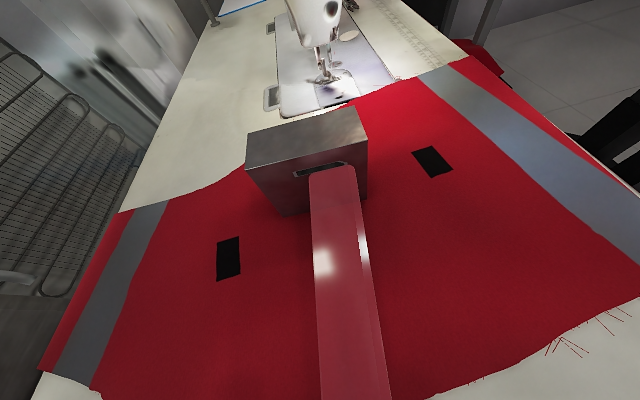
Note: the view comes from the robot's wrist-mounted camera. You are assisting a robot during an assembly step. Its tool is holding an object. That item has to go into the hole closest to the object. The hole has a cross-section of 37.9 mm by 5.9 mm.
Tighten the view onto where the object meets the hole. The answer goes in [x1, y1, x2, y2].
[210, 120, 460, 370]
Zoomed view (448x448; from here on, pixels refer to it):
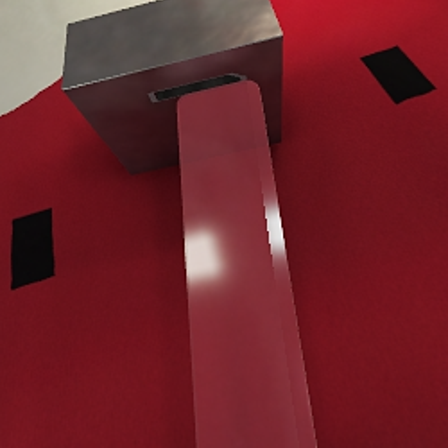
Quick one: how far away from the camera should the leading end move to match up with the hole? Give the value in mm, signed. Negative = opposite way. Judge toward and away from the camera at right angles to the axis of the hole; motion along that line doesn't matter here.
+4.6
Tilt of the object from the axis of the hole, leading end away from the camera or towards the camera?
Towards
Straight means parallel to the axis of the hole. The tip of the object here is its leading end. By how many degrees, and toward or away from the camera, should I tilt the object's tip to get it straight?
10.2 degrees, away from the camera.
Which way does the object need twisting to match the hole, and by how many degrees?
Clockwise, 9.1°
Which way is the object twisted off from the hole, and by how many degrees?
Counterclockwise, 9.1°
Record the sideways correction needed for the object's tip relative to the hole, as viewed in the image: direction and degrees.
Left, 5.2°
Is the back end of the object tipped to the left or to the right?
left
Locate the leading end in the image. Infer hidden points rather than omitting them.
(216, 88)
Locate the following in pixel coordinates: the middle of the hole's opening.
(197, 86)
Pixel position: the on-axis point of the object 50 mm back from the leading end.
(229, 209)
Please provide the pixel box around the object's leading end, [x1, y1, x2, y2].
[178, 79, 254, 98]
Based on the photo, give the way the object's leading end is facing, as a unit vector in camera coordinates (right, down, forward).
[-0.07, -0.93, 0.37]
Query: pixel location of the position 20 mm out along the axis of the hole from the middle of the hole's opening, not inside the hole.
(204, 123)
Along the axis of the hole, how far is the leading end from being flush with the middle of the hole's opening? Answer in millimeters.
7.2 mm
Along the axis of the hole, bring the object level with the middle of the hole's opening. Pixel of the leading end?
(213, 76)
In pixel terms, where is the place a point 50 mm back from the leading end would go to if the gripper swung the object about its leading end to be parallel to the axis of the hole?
(240, 200)
